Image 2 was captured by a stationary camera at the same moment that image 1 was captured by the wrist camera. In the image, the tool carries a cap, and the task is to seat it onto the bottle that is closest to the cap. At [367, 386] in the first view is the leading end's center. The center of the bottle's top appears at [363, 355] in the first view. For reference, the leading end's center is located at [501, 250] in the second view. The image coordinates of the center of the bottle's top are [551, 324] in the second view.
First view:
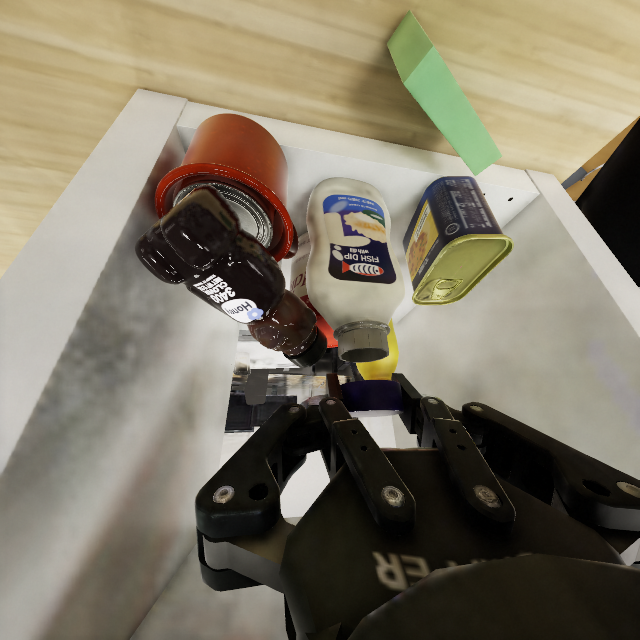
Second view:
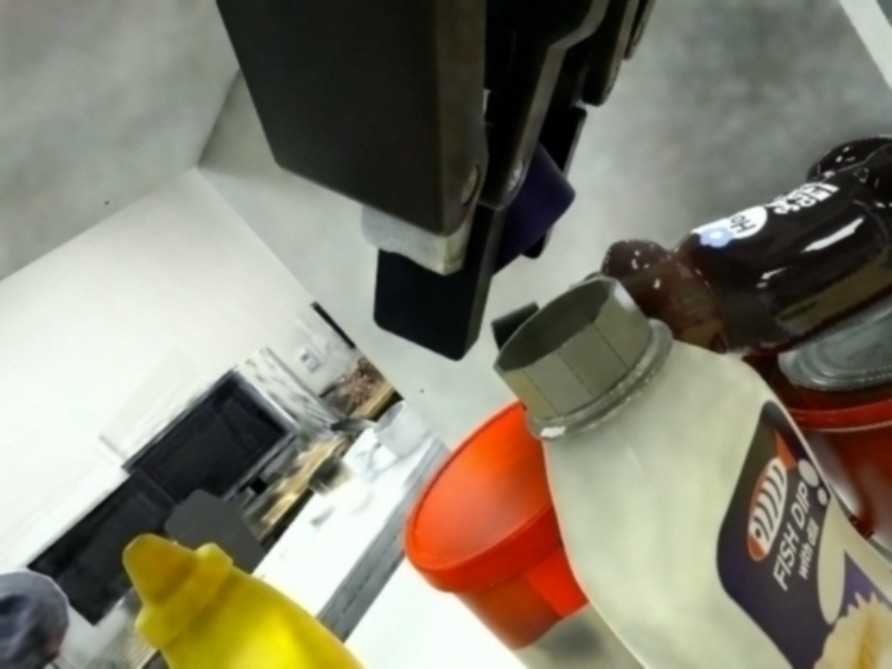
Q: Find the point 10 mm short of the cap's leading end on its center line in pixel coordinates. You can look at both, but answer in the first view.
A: [369, 402]
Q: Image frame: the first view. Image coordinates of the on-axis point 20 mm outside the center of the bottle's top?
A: [366, 385]
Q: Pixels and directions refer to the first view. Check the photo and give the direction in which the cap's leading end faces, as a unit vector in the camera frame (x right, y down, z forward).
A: [-0.01, -0.89, 0.47]
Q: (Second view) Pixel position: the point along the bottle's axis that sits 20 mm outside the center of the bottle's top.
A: [498, 258]
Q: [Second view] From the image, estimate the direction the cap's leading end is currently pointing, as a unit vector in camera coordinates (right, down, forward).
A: [0.62, 0.76, 0.21]
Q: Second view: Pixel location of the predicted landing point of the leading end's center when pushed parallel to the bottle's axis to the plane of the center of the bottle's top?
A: [558, 320]
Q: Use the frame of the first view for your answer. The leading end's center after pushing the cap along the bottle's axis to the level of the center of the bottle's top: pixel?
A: [364, 354]
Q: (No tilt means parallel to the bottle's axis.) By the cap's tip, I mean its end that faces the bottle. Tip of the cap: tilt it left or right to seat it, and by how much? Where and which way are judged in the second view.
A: Right by 1.6°
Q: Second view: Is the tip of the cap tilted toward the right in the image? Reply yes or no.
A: no
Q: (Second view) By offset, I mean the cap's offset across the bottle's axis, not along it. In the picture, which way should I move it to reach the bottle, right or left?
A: left
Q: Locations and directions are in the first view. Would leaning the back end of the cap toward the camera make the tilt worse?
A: Yes
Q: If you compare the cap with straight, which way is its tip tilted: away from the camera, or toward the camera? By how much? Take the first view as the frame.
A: Away from the camera, 1.7 degrees
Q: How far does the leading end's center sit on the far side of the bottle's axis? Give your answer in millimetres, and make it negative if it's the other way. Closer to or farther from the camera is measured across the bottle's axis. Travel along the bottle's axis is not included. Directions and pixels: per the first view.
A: -2.0
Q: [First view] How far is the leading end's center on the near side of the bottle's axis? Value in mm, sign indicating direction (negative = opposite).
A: +2.0
